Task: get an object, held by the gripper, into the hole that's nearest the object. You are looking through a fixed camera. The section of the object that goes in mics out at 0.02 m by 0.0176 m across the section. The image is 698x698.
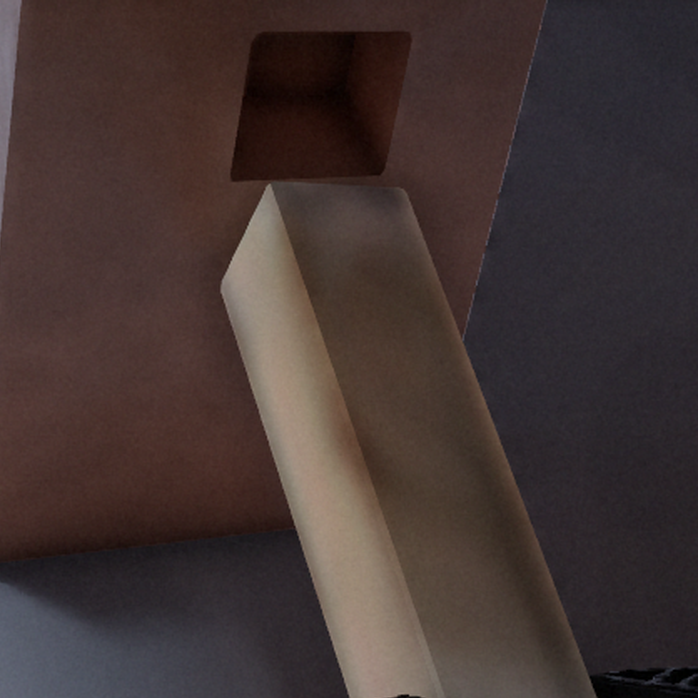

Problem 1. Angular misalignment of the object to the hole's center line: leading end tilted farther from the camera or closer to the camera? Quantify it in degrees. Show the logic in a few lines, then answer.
If it were straight, the object would be seen about 44° from end-on
It's seen about 54° from end-on
Its tail end leans 54 - 44 = 10° farther from the camera, so its leading end points closer to the camera
=> closer, 10°
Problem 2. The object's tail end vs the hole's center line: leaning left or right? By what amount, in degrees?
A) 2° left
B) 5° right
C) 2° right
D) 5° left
D
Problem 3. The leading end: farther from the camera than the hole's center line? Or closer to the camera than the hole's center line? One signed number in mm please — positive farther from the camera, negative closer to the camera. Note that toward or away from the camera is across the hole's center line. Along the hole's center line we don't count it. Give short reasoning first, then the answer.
Leading end at (311, 233), hole at (320, 106)
Gap along the axis ≈ 4.8 mm
Pushed straight in, it lands at (300, 207)
Its miss has a component of 84.0 px farther from the camera
Scale that way ≈ 6.46 px/mm
Offset = 84.0 / 6.46 = 13.0 mm
=> +13.0
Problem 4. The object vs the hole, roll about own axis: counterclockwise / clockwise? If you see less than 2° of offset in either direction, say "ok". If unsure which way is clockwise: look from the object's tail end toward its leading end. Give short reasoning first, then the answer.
Across its leading end, its midline runs from (240, 232) to (380, 234)
Matched to the hole, that would run from (238, 238) to (382, 228)
So it's rolled about 7° clockwise
=> clockwise
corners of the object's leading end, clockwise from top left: (267, 176), (408, 180), (352, 286), (215, 285)
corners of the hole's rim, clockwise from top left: (253, 32), (414, 27), (383, 175), (228, 184)
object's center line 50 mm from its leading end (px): (428, 599)
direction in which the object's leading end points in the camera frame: [-0.31, -0.80, 0.51]
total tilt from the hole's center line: 12°
